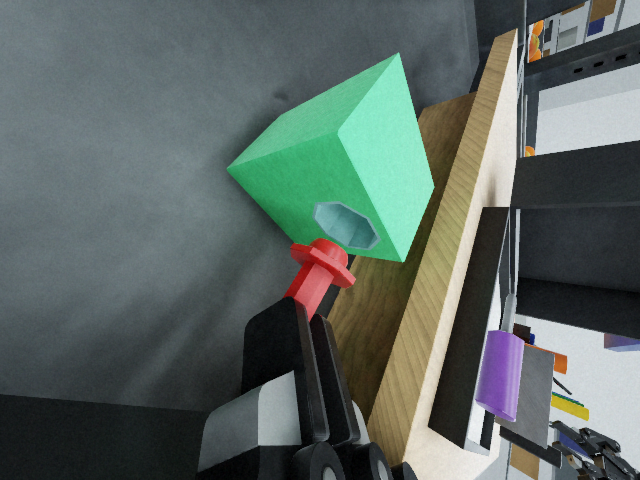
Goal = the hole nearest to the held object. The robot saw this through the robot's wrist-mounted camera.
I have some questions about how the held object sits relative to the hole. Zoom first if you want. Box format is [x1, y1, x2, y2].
[250, 160, 410, 320]
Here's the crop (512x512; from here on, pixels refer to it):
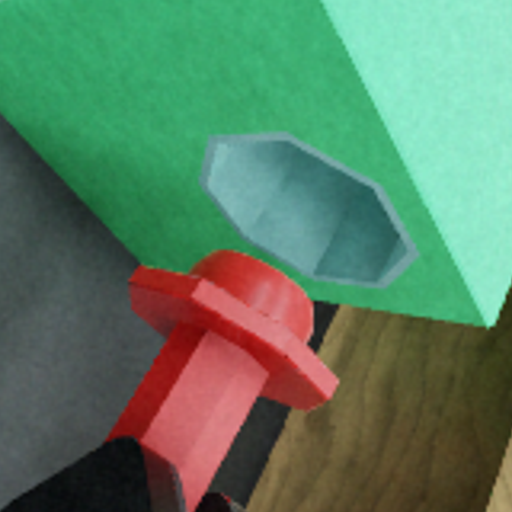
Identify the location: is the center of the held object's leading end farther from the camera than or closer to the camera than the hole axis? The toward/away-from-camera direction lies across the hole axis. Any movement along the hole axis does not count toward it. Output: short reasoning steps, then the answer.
Leading end at [261, 283], hole at [301, 216]
Gap along the axis ≈ 13.5 mm
Pushed straight in, it lands at [305, 207]
Its miss has a component of 9.8 px closer to the camera
Scale that way ≈ 3.54 px/mm
Offset = 9.8 / 3.54 = 2.8 mm
Answer: closer
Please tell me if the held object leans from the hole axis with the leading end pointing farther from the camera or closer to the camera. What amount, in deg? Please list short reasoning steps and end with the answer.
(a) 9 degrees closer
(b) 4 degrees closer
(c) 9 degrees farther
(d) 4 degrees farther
Leading end at [261, 283]
20 mm back along its center line: [184, 415]
If it were straight, that would be at [185, 414]
The difference has a component of 2.4 px farther from the camera
At about 1.63 px/mm, that's 2.4 / 1.63 = 1.5 mm
Its tail end leans asin(1.5 / 20) = 4° that way, so its leading end points closer to the camera
Answer: b
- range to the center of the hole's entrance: 10.3 cm
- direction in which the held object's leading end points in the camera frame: [0.49, -0.80, 0.34]
